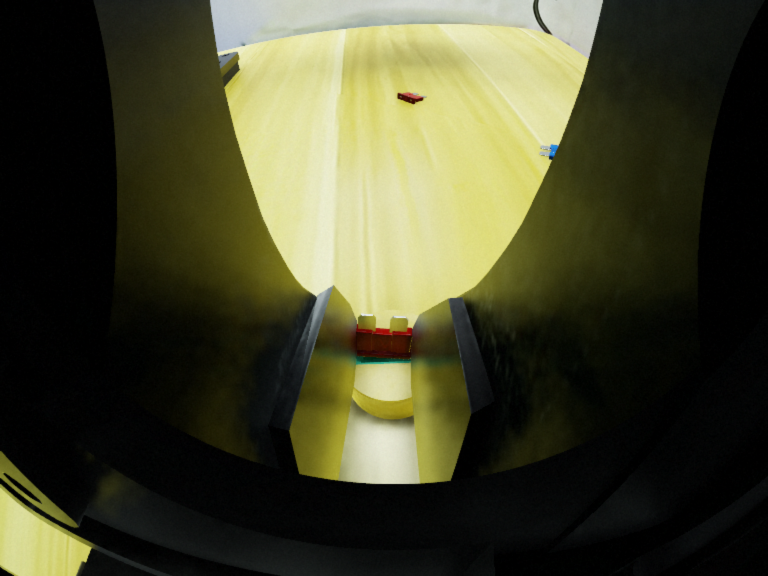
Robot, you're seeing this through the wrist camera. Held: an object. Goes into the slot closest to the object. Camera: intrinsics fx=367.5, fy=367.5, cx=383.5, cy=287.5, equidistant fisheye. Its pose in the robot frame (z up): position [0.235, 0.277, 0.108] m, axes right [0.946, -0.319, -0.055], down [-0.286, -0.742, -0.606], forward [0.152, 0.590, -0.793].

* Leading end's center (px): (381,350)
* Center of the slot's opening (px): (391,352)
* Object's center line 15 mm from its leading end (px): (382,324)
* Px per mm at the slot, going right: 3.0
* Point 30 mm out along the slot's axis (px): (386,299)
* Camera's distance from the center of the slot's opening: 12.2 cm
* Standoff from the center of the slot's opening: 1.9 mm
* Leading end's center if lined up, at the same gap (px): (391,349)
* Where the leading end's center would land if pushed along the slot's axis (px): (381,353)
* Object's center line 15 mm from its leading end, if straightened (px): (378,327)
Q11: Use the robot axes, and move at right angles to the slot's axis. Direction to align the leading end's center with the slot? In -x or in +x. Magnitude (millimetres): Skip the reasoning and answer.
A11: +x, 3.2 mm
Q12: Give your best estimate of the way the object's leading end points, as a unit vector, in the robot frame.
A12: [-0.10, -0.02, -0.99]
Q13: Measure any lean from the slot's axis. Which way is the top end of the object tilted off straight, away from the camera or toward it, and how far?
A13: Away from the camera, 2.5 degrees
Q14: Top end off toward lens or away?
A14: away
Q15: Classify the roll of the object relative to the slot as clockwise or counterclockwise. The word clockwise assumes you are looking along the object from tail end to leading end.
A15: Clockwise
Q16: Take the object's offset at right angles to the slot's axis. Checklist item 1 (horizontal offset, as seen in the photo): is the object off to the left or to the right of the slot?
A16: Left
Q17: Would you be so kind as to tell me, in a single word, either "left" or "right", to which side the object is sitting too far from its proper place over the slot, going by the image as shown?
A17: left
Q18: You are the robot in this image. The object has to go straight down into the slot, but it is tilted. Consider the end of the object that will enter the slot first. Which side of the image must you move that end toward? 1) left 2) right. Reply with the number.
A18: 2
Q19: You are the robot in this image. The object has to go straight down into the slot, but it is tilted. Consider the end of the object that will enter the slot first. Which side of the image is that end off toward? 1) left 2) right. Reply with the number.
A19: 1
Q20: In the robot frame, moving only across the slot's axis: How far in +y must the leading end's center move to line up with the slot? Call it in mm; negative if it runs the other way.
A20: -0.8
